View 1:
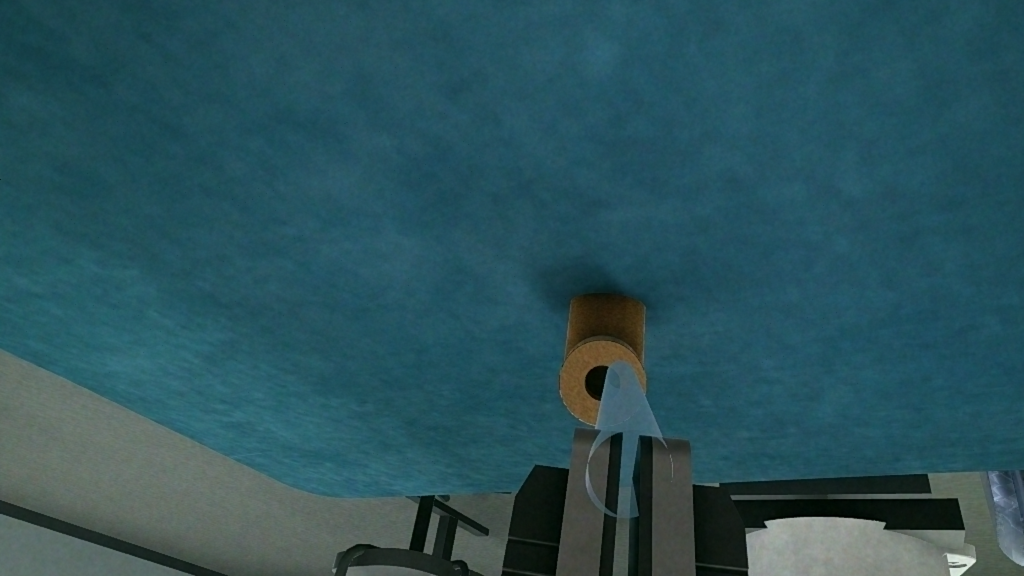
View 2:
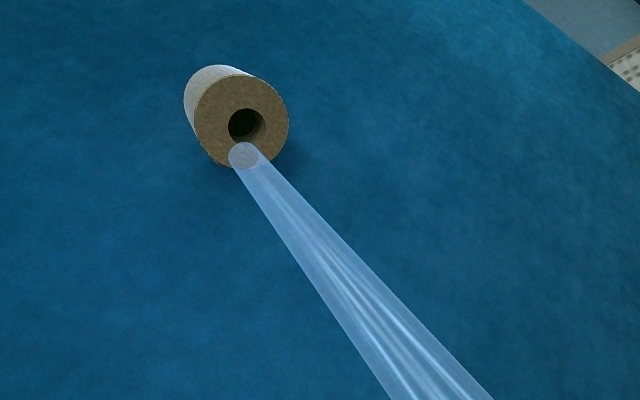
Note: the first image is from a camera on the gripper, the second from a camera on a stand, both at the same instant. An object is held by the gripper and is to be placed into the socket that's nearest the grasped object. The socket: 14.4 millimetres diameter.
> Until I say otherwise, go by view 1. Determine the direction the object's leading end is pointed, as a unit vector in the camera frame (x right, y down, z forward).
[0.15, 0.06, 0.99]
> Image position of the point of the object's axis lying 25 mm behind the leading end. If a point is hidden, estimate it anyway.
(621, 379)
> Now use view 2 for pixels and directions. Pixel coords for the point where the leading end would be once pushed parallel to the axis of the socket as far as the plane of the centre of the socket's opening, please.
(236, 147)
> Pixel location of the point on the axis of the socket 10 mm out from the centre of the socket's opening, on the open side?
(257, 137)
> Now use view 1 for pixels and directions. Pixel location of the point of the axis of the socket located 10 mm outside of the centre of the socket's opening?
(602, 386)
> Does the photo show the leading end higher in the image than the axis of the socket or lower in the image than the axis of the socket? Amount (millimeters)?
4.7 mm higher
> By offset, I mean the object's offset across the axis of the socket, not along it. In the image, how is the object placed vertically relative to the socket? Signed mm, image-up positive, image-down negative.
+4.7 mm
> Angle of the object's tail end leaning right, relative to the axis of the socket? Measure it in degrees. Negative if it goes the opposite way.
-1
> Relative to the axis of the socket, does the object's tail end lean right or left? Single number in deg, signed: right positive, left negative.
-1
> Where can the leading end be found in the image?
(620, 374)
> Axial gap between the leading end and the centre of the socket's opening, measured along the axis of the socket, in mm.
9.0 mm
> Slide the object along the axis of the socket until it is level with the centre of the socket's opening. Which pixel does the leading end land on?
(620, 372)
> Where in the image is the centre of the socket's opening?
(602, 383)
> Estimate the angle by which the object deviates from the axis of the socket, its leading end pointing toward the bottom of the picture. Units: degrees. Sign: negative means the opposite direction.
3
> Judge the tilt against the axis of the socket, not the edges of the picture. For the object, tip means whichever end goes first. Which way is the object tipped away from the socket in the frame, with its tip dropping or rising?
dropping
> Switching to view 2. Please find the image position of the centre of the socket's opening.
(248, 128)
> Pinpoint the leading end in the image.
(244, 156)
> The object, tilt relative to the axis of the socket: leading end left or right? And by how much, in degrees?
2 degrees left
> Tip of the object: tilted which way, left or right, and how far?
2° to the left
